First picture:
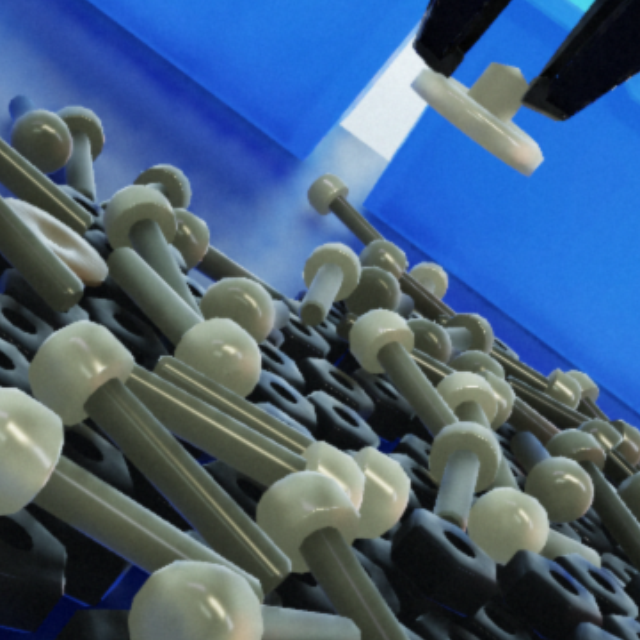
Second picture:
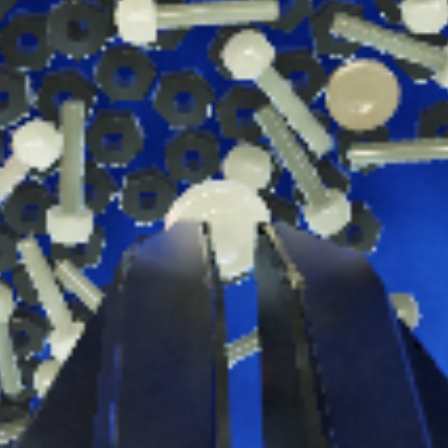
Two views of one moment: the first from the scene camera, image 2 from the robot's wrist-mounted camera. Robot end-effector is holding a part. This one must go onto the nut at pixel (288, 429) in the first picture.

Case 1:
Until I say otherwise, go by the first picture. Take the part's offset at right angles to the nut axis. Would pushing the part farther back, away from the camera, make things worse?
Yes

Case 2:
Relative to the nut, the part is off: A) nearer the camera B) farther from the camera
B

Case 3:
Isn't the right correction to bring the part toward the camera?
Yes

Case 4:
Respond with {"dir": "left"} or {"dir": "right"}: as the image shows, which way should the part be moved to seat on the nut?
{"dir": "right"}

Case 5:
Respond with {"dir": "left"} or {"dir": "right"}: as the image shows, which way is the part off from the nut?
{"dir": "left"}
